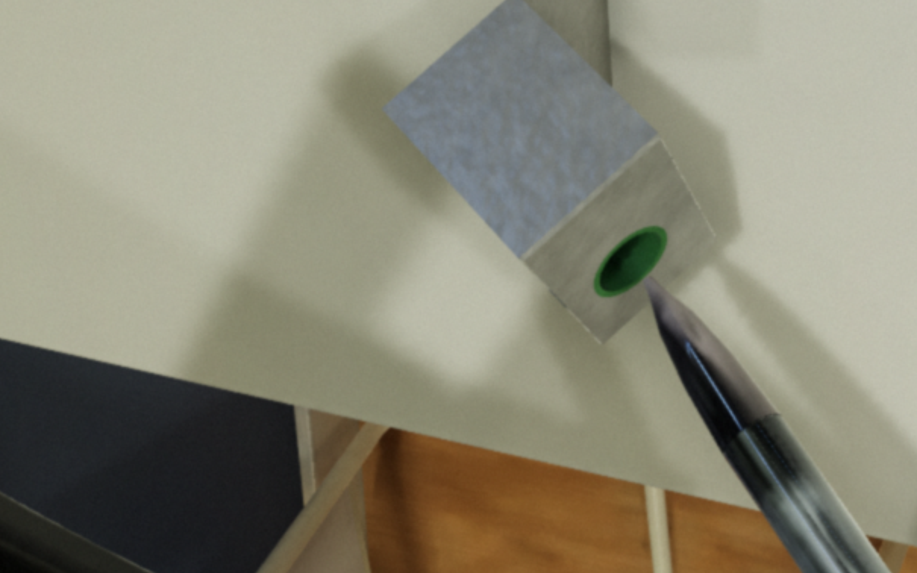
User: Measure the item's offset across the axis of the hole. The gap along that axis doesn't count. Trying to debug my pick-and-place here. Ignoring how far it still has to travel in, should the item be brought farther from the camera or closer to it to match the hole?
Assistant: Farther

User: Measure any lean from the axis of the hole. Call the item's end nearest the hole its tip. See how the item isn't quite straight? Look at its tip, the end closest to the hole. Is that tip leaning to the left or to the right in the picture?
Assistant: Right

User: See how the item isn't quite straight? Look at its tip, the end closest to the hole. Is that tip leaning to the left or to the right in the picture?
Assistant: Right
